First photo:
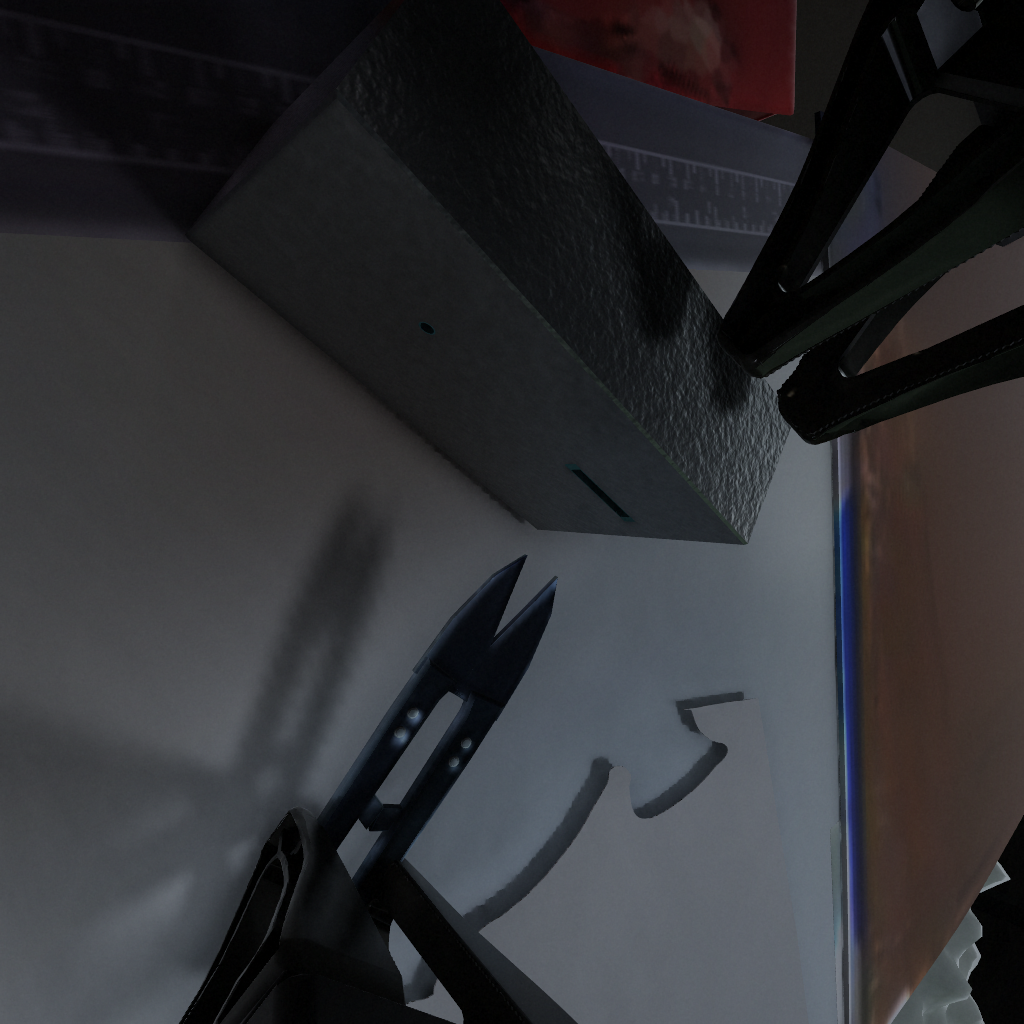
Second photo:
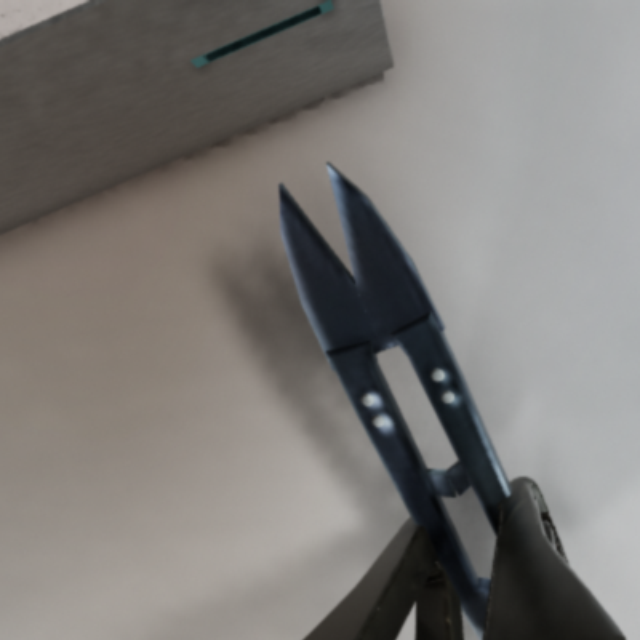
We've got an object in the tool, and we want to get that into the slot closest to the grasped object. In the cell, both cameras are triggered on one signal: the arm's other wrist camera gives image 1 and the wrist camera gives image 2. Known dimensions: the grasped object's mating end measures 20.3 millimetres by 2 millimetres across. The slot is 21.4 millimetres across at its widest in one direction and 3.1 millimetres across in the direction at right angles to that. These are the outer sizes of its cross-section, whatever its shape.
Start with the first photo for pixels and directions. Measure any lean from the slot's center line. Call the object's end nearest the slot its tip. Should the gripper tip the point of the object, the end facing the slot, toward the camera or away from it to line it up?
Away from it
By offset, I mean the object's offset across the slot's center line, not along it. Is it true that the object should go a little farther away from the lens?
No
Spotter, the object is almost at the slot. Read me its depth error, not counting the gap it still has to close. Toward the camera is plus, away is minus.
-1.5 mm
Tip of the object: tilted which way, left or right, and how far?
8° to the right
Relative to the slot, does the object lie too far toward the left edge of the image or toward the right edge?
It lies too far toward the left edge.
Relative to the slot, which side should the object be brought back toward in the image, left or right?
Right
